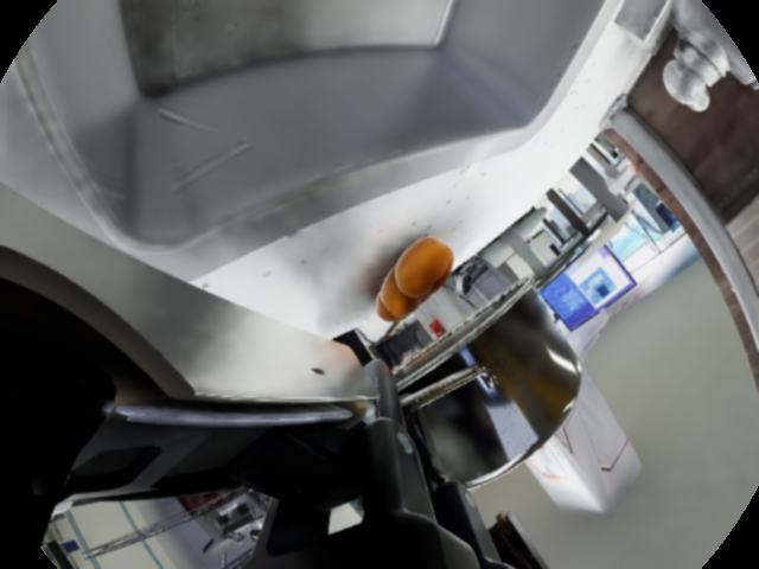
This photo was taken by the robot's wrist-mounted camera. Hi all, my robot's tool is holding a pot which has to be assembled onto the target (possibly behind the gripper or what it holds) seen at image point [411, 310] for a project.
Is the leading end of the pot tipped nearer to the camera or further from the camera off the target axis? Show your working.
If it were straight, the pot would be seen about 90° from end-on
It's seen about 93° from end-on
Its tail end leans 93 - 90 = 3° further from the camera, so its leading end points nearer to the camera
=> Nearer
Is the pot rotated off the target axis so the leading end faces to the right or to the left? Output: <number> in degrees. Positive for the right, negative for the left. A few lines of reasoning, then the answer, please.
Leading end at (436, 344)
50 mm back along its center line: (485, 413)
If it were straight, that would be at (489, 413)
The difference has a component of 2.9 px to the left
At about 1.78 px/mm, that's 2.9 / 1.78 = 1.6 mm
Its tail end leans asin(1.6 / 50) = 2° that way, so its leading end points to the right
=> +2
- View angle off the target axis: 81°
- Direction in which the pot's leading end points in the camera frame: [-0.57, -0.80, 0.22]
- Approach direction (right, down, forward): [-0.58, -0.76, 0.28]
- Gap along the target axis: 24.2 mm
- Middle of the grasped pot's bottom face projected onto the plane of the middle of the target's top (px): (410, 310)
